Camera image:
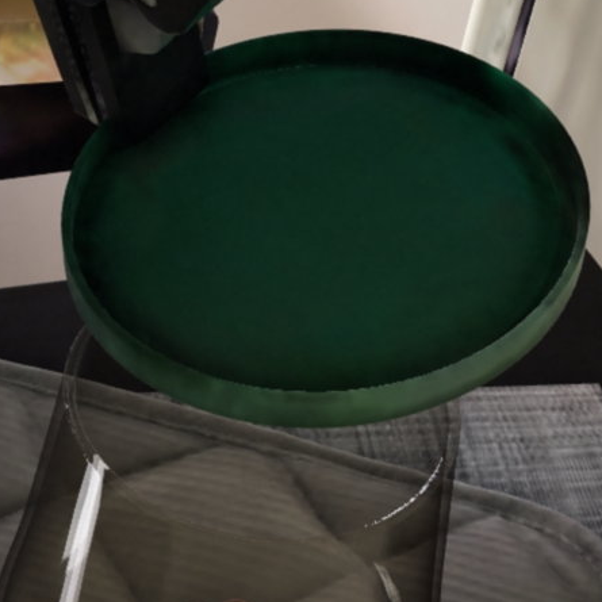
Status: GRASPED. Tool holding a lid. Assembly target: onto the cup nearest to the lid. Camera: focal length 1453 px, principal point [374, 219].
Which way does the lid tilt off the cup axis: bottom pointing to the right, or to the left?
right
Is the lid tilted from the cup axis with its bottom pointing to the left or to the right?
right
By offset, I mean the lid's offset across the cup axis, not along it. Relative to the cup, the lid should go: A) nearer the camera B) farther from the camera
A
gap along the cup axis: 24 mm
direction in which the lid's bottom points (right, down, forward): [-0.01, 0.71, 0.71]
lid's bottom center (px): [326, 219]
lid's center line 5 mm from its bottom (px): [326, 199]
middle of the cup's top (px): [266, 388]
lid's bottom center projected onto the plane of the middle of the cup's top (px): [305, 319]
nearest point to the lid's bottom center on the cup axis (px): [286, 286]
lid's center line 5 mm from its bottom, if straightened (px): [331, 197]
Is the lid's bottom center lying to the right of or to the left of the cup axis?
right
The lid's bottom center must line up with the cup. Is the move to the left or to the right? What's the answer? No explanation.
left
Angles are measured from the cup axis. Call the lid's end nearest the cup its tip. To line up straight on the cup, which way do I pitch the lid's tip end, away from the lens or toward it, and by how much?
Toward the lens, 9°
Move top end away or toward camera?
away
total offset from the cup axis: 20 mm
